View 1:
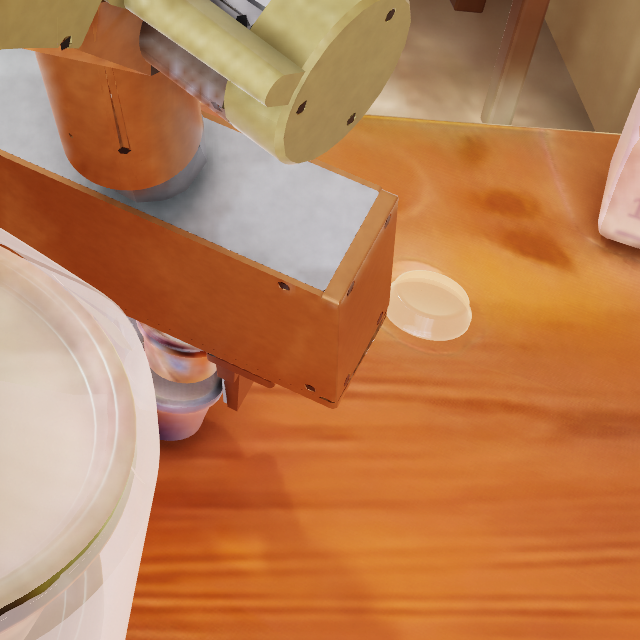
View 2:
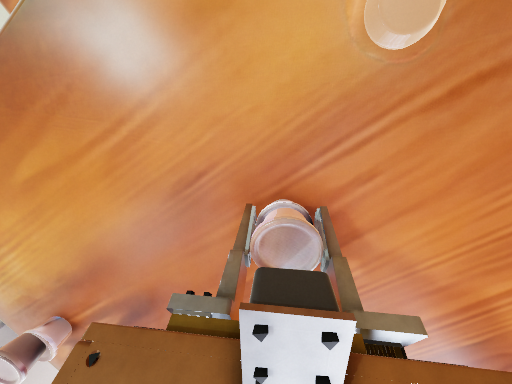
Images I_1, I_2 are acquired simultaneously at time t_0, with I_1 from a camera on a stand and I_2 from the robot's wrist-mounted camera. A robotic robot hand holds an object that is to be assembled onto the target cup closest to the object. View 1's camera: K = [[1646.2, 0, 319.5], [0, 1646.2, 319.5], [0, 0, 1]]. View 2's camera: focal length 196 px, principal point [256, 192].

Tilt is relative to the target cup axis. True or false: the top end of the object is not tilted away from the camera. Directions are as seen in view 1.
True

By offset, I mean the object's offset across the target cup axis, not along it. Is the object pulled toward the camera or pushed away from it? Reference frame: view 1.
pushed

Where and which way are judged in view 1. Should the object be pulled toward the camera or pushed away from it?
pulled

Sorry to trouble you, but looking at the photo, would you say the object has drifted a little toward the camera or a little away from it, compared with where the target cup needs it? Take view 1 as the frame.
away

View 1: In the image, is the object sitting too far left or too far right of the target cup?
Right

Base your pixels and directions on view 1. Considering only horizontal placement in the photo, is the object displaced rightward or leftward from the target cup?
It's displaced rightward.

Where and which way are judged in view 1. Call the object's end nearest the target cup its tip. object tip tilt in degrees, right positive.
2
